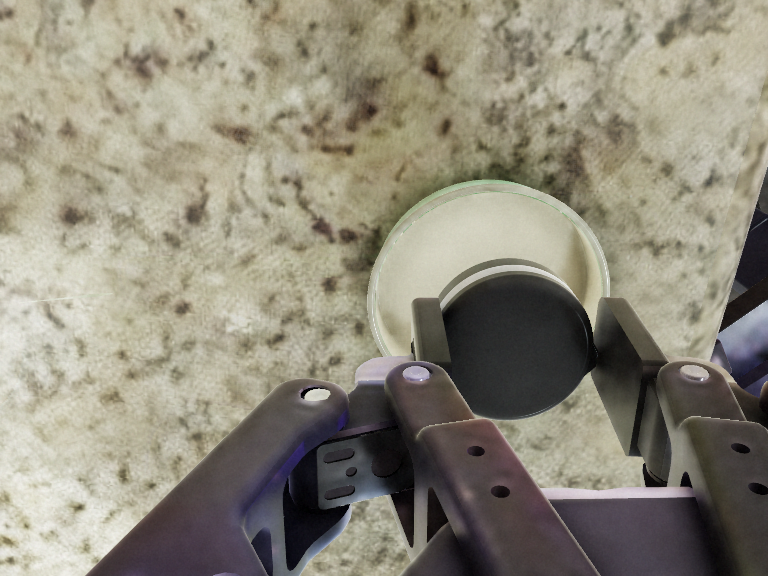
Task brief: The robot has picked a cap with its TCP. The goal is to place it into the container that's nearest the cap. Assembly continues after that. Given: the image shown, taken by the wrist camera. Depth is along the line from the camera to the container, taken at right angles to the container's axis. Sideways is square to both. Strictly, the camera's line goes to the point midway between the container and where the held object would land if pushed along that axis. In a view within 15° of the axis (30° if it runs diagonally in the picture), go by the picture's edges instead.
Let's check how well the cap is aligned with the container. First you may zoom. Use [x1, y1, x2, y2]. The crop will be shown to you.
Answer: [280, 20, 710, 450]
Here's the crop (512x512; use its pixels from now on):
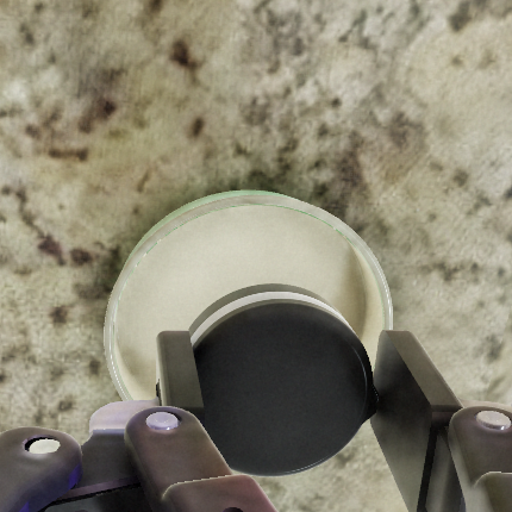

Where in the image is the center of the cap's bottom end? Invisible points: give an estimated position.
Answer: [265, 368]

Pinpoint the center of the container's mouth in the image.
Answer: [248, 338]

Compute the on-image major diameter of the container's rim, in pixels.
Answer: 276 px

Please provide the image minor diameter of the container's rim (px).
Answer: 248 px

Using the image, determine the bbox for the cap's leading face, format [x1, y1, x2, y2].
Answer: [175, 283, 356, 446]

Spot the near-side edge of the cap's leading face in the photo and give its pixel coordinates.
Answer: [234, 289]

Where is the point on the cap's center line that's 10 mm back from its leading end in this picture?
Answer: [274, 388]

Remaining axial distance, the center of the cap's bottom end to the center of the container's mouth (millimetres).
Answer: 29.0 mm

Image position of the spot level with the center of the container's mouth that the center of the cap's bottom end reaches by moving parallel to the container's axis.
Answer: [245, 318]

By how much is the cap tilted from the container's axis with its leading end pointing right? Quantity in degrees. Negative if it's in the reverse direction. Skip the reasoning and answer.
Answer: -1

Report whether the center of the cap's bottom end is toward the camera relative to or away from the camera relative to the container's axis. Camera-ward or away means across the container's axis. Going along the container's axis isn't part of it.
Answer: toward

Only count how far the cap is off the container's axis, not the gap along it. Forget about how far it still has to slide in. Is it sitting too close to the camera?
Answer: Yes

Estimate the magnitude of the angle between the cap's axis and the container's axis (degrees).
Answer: 1 degree
